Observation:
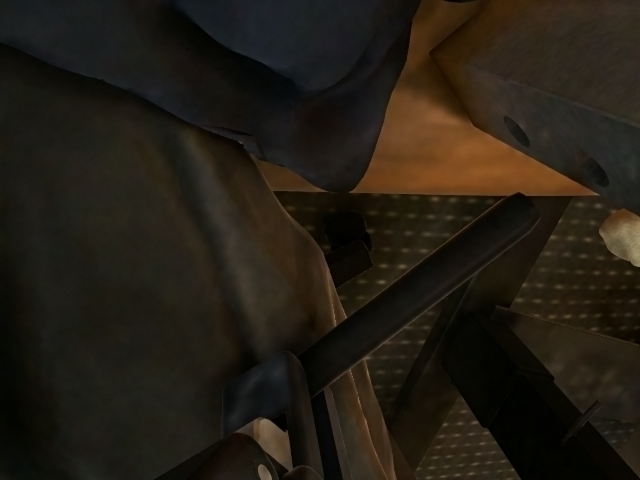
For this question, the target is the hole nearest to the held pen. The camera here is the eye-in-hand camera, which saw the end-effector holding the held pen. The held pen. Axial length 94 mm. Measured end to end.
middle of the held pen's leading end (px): [528, 205]
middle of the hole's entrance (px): [591, 168]
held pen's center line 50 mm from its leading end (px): [372, 324]
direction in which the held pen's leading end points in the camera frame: [0.79, -0.61, -0.04]
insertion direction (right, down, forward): [0.78, -0.62, -0.11]
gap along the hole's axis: 18.9 mm
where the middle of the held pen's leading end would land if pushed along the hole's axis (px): [589, 158]
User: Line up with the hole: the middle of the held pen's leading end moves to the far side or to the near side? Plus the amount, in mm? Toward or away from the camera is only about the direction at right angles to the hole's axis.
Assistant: far side, 4.1 mm
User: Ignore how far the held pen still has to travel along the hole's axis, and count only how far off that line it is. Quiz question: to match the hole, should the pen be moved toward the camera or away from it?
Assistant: Away from it
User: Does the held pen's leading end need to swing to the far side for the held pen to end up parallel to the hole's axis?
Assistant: no
